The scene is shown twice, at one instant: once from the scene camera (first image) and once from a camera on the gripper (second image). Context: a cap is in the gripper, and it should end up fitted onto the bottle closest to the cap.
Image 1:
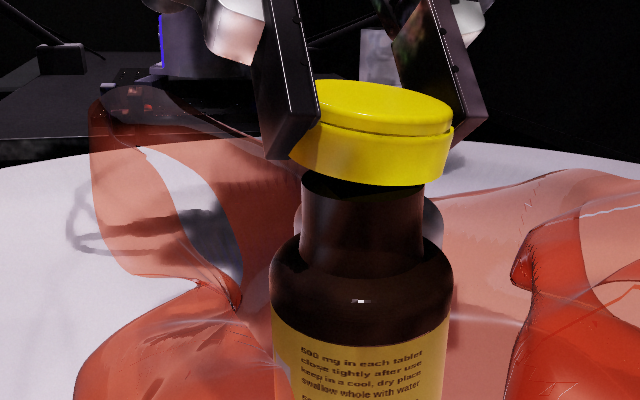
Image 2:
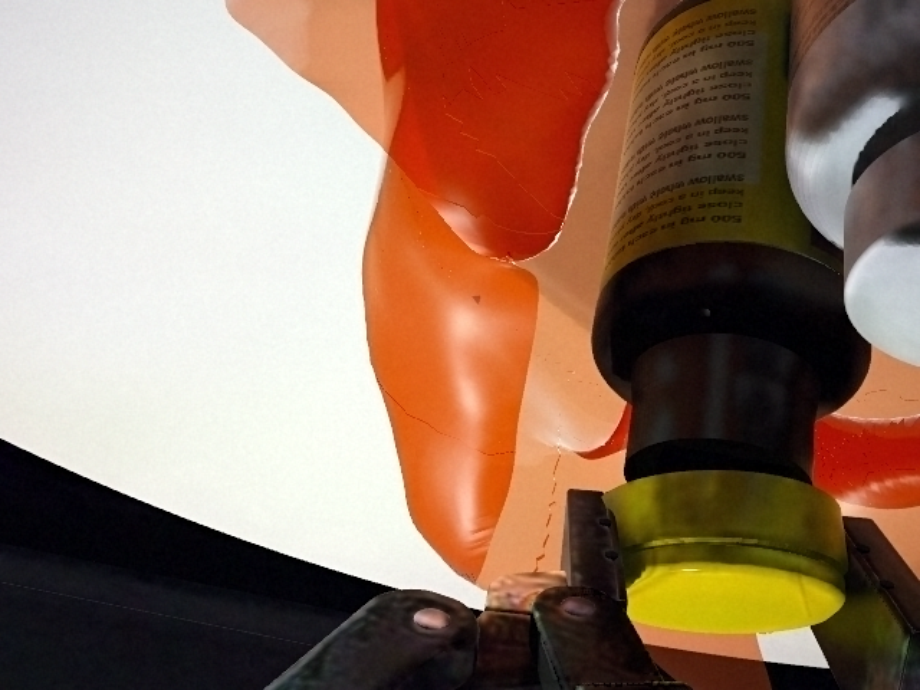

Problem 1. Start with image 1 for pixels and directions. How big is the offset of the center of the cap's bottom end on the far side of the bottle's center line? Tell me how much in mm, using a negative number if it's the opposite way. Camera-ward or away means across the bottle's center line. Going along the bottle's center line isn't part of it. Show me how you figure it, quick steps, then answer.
Image 1: leading end at (363, 155), bottle at (362, 178)
Image 2: leading end at (714, 515), bottle at (716, 483)
Let g be the gap along the axis, d the offset away from image 1's camera, and s the offset to the right in image 1
s ≈ 0.0 mm
In image 1 it looks 5.8 mm out along the axis: 0.94 g + 0.34 d = 5.8
In image 2 it looks 5.4 mm out along the axis: 0.9 g - 0.36 d + 0.26 s = 5.4
Solving: g = 6.1 mm, d = 0.2 mm
Answer: 0.2
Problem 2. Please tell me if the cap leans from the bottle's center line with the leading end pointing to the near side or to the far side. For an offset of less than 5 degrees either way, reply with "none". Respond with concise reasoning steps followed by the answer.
If it were straight, the cap would be seen about 73° from end-on
It's seen about 73° from end-on
Its rear end leans 73 - 73 = 0°
Answer: none
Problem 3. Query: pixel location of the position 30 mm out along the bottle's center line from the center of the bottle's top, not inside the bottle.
(366, 57)
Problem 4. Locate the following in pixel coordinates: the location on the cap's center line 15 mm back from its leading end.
(373, 96)
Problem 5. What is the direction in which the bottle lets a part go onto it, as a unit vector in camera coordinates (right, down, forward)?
[0.00, 0.93, 0.38]
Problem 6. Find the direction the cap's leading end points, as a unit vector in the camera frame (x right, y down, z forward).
[-0.13, 0.91, 0.39]
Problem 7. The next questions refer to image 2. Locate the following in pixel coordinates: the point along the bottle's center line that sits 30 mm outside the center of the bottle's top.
(703, 658)
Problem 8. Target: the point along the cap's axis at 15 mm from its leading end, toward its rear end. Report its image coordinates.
(718, 605)
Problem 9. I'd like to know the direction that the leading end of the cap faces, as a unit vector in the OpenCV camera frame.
[0.09, -0.87, 0.48]
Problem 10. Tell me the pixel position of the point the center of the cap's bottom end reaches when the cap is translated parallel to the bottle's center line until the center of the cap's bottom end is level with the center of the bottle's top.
(717, 482)
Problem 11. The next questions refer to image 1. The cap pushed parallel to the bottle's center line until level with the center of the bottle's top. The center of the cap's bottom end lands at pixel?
(362, 178)
